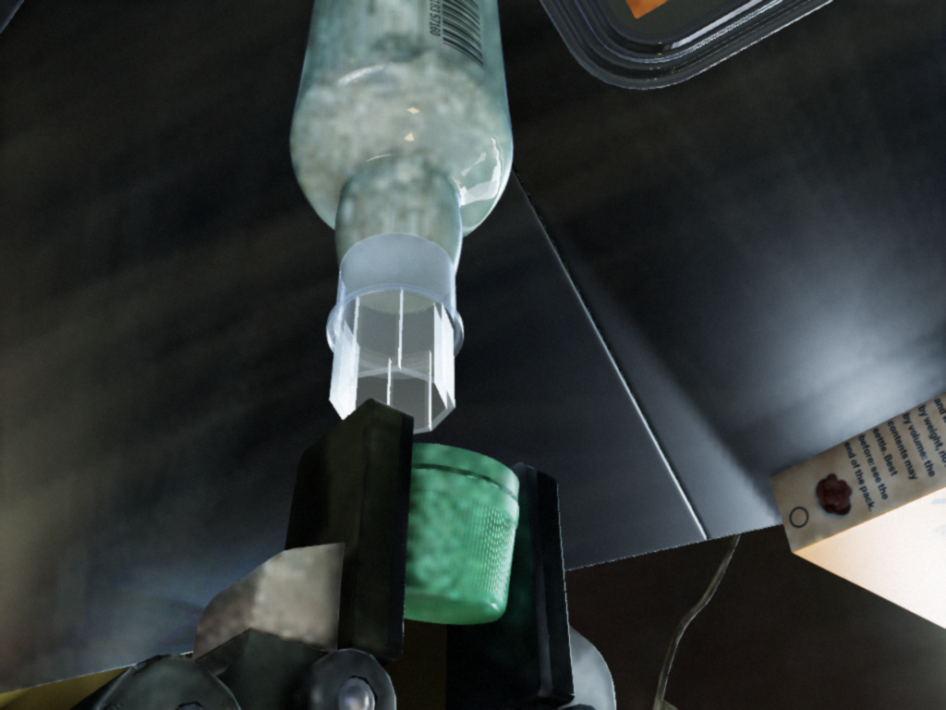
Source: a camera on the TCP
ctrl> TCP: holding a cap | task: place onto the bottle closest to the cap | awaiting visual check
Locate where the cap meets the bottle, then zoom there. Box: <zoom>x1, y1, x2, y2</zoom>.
<zoom>230, 270, 600, 640</zoom>
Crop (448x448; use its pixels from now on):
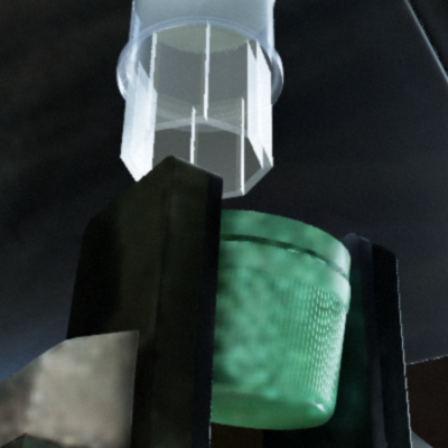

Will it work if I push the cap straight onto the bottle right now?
Not yet. Swing the cap's back end 8.8 deg to the right and 10.4 deg nearer to the camera, pivoting on its leading end. Shift the cap 8 mm to the left and 3 mm nearer to the camera. Then guide it straight on.

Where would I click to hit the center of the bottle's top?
(197,162)

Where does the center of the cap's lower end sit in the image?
(257,247)

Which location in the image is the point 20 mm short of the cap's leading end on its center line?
(232,399)

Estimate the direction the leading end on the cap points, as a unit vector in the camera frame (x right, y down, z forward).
[0.13, -0.86, 0.48]

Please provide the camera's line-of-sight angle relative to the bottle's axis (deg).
54.4 deg

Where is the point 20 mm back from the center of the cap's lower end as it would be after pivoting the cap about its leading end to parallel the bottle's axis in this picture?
(258,392)

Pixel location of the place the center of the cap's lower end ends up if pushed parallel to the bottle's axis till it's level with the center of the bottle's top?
(256,175)
